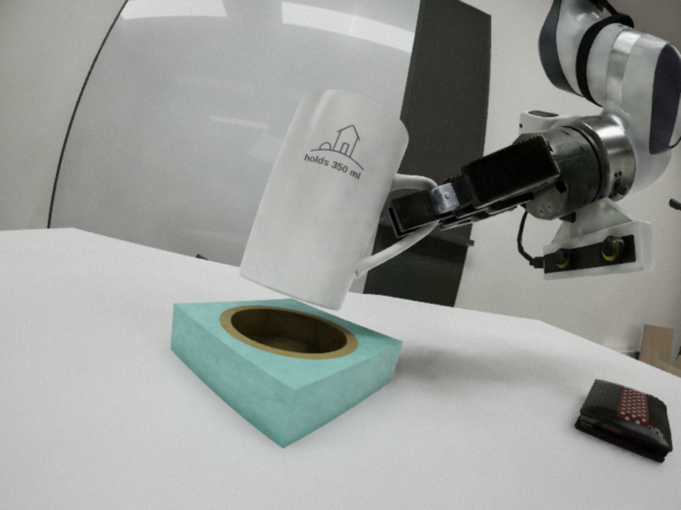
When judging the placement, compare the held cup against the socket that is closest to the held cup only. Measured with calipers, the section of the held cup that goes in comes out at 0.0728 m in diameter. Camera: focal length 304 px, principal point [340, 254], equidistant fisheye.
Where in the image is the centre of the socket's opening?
[289, 327]
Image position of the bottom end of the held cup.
[288, 292]
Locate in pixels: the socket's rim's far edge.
[291, 312]
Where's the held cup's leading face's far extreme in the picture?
[288, 289]
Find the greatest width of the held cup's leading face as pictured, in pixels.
108 px
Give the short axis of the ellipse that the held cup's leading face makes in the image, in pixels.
7 px
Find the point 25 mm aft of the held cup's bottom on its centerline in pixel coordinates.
[301, 256]
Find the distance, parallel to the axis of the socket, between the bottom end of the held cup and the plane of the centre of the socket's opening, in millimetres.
22.9 mm
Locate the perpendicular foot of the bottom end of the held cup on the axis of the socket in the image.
[295, 294]
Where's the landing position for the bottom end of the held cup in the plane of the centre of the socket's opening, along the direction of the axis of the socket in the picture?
[282, 325]
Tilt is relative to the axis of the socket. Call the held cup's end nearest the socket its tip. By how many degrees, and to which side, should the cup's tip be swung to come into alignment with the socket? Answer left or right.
8 degrees, right
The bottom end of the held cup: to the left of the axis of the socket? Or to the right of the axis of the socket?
left
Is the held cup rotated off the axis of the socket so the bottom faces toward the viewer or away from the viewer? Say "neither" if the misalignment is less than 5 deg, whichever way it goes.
toward
